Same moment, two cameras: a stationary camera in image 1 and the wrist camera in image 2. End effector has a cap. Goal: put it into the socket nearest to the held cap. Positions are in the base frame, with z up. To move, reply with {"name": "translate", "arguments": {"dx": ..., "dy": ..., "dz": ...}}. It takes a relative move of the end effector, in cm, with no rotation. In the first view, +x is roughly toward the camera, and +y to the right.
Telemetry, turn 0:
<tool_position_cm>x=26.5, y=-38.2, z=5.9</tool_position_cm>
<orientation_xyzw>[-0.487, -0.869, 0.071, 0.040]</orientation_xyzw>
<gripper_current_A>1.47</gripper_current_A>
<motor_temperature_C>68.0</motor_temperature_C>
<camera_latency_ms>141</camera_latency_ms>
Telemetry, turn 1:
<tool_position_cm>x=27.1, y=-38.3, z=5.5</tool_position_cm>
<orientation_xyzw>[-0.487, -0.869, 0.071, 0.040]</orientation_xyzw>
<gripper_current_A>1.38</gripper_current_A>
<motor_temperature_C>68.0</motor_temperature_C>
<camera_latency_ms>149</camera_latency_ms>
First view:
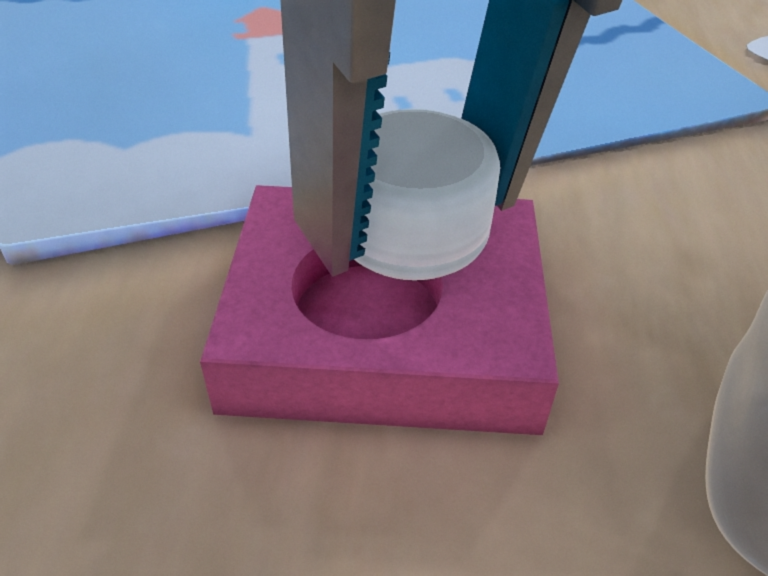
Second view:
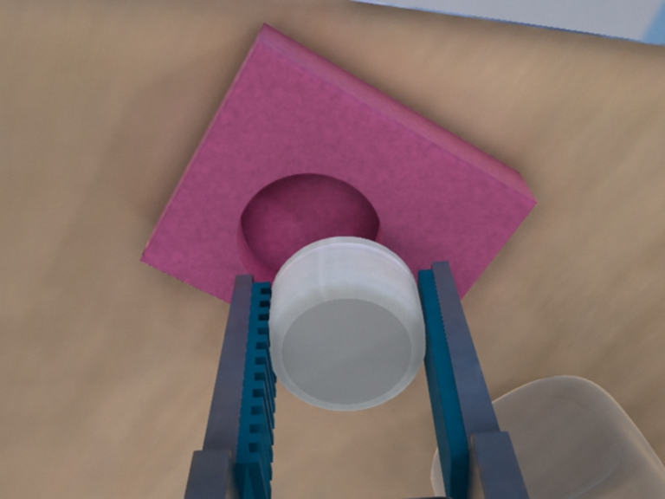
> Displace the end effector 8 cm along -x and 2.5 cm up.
{"name": "translate", "arguments": {"dx": -8.0, "dy": 0.0, "dz": 2.5}}
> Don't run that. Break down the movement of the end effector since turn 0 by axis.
x=0.6, y=-0.1, z=-0.4
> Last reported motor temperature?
68.0 C
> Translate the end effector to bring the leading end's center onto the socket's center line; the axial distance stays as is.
{"name": "translate", "arguments": {"dx": -0.1, "dy": -0.9, "dz": 0.0}}
